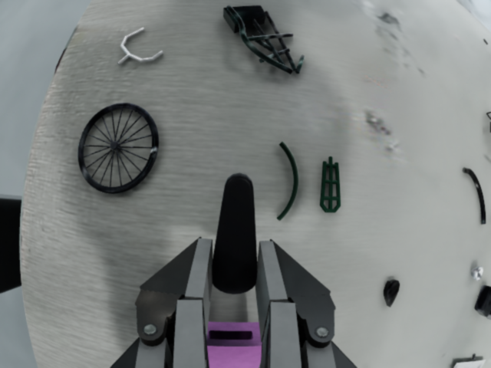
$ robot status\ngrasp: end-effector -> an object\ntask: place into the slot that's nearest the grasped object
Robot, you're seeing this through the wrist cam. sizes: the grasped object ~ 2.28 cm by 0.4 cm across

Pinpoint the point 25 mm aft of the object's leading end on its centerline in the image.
(234, 256)
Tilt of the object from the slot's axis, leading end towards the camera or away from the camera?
Away
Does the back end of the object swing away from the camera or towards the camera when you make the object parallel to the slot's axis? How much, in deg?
4° away
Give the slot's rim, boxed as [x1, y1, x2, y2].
[208, 330, 253, 339]
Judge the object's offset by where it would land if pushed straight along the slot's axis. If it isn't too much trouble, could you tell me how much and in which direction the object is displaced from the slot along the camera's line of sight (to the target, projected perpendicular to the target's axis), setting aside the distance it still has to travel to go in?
8 mm away from the camera
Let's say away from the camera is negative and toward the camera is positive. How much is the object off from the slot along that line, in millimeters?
-8 mm
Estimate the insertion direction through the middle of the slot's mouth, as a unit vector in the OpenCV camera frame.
[-0.08, 0.94, 0.32]
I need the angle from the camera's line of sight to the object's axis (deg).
41
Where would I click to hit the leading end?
(233, 292)
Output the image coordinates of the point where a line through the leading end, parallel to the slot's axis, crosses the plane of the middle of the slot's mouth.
(230, 324)
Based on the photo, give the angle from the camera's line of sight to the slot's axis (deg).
34
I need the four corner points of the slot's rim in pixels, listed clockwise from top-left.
(208, 330), (252, 330), (253, 339), (208, 338)
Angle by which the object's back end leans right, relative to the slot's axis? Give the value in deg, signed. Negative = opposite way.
-1
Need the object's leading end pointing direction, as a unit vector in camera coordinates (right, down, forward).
[-0.06, 0.92, 0.39]
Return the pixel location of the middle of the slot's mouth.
(230, 335)
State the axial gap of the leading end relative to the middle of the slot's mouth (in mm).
29
